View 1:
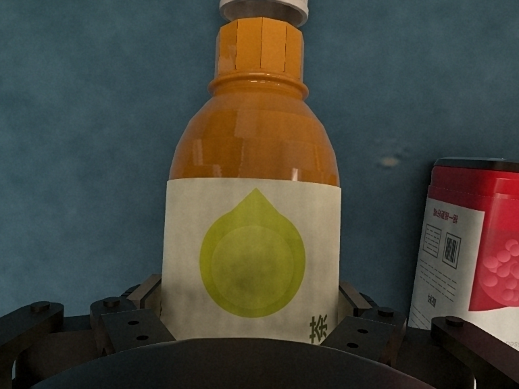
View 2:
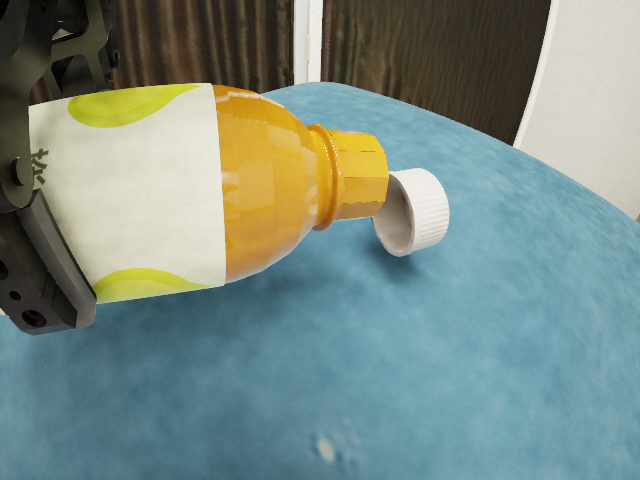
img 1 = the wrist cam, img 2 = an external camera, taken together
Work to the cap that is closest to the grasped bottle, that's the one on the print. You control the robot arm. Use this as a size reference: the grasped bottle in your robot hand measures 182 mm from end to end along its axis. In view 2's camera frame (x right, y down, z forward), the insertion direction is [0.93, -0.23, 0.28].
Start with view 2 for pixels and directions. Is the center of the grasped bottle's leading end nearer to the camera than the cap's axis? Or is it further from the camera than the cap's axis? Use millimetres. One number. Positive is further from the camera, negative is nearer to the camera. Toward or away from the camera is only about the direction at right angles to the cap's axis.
-15.7
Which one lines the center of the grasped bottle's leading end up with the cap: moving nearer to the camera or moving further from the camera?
Further
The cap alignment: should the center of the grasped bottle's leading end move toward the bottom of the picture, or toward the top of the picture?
Down
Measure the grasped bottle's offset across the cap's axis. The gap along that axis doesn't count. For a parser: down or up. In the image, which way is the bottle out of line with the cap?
up
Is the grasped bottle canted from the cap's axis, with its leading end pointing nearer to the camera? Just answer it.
No
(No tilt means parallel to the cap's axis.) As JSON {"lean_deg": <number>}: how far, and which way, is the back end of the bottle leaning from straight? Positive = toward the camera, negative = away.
{"lean_deg": 7.8}
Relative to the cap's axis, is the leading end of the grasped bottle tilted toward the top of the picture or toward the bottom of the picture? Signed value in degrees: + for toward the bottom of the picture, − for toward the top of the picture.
6.3
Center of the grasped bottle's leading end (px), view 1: (260, 40)
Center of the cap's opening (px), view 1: (263, 16)
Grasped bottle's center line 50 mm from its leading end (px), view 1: (255, 162)
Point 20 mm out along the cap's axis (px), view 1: (260, 60)
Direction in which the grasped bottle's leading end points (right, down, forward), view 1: [0.04, -1.00, 0.06]
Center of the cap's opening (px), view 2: (389, 215)
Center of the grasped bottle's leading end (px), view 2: (361, 175)
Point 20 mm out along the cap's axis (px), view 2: (351, 223)
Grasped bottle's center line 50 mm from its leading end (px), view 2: (237, 181)
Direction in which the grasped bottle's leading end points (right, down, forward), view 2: [0.90, -0.12, 0.41]
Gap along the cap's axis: 17.9 mm
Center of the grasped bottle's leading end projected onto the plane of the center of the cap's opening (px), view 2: (398, 169)
